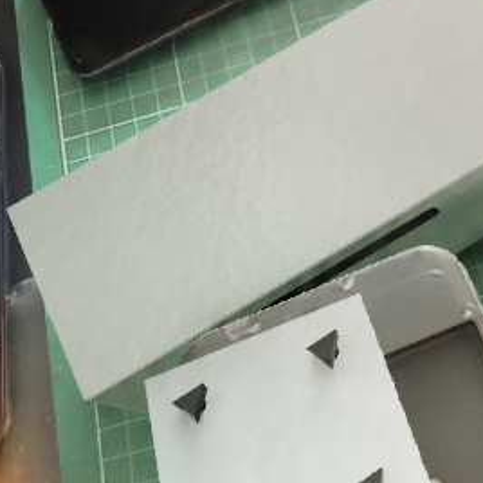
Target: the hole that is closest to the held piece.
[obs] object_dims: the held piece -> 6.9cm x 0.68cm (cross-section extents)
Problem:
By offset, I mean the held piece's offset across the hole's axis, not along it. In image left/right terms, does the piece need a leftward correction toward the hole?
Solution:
No
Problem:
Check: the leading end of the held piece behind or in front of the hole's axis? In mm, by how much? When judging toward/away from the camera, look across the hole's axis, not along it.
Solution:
in front, 34.0 mm
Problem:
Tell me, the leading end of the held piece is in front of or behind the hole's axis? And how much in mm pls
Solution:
in front, 34.0 mm
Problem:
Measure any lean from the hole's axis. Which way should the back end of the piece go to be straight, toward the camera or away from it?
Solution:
Away from the camera, by 5.5°.
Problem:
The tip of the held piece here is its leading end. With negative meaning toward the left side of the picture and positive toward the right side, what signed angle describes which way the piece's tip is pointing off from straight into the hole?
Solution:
+8.7°
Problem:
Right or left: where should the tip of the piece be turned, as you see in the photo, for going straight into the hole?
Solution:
left
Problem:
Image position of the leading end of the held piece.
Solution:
[308, 290]
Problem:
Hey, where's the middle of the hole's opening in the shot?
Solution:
[326, 275]
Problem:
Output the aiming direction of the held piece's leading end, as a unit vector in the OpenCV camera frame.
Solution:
[-0.34, -0.81, 0.49]
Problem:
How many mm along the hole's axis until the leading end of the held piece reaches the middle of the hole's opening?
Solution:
10.6 mm
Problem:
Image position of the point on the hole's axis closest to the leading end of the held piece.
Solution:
[345, 309]
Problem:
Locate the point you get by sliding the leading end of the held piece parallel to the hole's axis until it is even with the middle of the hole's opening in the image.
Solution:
[286, 251]
